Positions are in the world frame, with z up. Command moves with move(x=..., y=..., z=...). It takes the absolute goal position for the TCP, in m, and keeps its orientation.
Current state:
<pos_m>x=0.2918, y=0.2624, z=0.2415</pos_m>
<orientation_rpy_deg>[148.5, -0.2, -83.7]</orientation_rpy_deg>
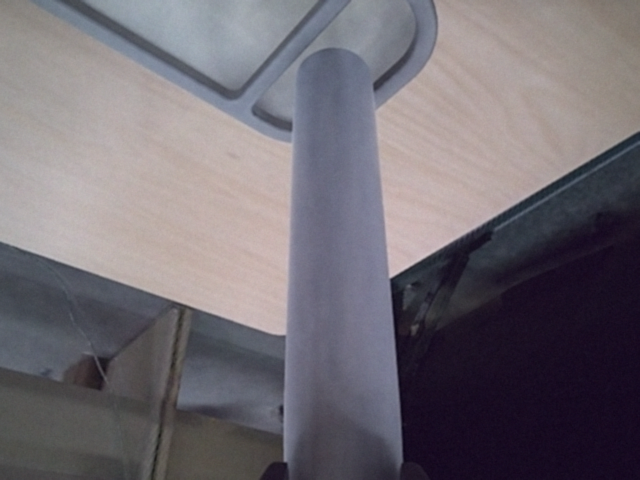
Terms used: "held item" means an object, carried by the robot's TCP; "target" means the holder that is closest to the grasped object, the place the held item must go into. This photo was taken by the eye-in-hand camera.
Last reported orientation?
[148.5, -0.2, -83.7]
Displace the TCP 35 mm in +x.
move(x=0.3268, y=0.2624, z=0.2415)
